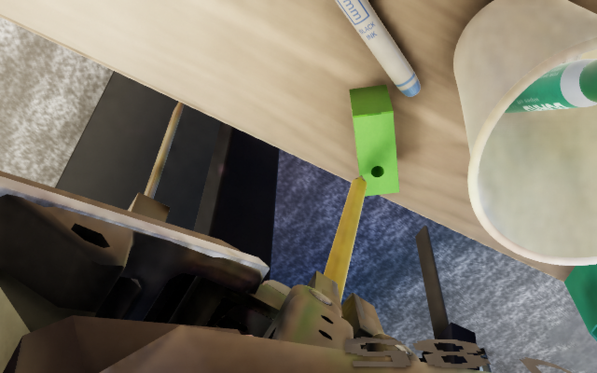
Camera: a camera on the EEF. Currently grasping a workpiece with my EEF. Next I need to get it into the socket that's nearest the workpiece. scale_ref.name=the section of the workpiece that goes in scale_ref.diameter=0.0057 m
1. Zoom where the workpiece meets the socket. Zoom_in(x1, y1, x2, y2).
zoom_in(310, 140, 410, 240)
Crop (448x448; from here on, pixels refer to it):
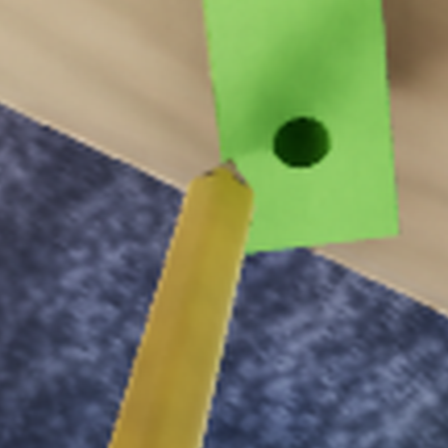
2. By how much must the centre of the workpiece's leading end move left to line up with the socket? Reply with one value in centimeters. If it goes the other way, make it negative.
-0.8
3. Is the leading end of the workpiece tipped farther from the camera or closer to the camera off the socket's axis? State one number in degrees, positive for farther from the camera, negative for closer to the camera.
17
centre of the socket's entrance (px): (301, 142)
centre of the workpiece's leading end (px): (230, 161)
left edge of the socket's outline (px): (272, 147)
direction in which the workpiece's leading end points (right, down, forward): [0.16, -0.29, 0.94]
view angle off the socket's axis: 31 degrees
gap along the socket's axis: 0.1 cm
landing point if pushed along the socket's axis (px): (230, 156)
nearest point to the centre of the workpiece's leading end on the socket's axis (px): (302, 147)
